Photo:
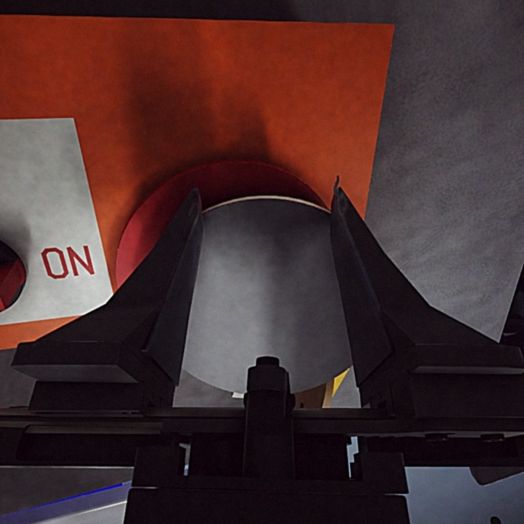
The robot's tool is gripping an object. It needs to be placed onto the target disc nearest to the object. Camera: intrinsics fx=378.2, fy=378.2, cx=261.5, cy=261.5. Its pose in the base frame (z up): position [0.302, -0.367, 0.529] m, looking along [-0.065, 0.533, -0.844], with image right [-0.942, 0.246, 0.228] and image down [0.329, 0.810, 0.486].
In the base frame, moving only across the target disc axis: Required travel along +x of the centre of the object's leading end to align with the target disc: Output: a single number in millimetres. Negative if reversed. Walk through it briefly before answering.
Move right ≈ -9.1 mm, along [-1.00, -0.02, 0.00]
Move farther from the camera ≈ -12.9 mm, along [-0.02, 1.00, 0.00]
x: -9.1 × -1.0 + -12.9 × -0.02 = 9.4 mm
Final answer: +9.4
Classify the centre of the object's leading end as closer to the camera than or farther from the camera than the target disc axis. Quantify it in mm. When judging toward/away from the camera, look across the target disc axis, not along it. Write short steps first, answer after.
Leading end at (265, 305), target disc at (234, 274)
Gap along the axis ≈ 15.5 mm
Pushed straight on, it lands at (258, 287)
Its miss has a component of 20.9 px farther from the camera
Scale that way ≈ 1.62 px/mm
Offset = 20.9 / 1.62 = 12.9 mm
Final answer: 12.9 mm farther
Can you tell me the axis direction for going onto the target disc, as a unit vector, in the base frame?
[0.00, 0.00, -1.00]
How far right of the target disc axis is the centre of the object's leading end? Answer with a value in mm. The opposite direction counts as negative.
+9.1
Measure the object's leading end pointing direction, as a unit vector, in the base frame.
[-0.22, 0.07, -0.97]
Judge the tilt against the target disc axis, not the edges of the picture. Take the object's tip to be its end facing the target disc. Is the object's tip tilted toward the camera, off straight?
No.
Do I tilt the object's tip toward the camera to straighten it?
Yes.
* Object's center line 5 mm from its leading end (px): (265, 311)
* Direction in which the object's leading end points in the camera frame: [0.00, -0.48, 0.87]
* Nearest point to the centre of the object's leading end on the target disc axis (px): (240, 291)
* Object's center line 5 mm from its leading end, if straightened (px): (268, 311)
